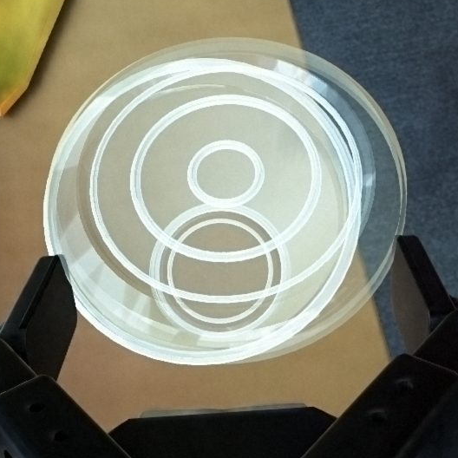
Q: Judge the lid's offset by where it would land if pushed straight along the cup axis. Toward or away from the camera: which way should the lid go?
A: Away from the camera
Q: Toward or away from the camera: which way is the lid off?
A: Toward the camera
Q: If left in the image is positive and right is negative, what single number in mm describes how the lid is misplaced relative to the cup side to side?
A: -7.7 mm
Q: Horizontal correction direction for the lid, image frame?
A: left
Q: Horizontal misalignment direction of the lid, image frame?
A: right
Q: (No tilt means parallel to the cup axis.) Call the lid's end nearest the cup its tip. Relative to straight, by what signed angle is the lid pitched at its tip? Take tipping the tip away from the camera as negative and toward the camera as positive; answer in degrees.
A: +12°
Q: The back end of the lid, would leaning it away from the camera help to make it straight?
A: No
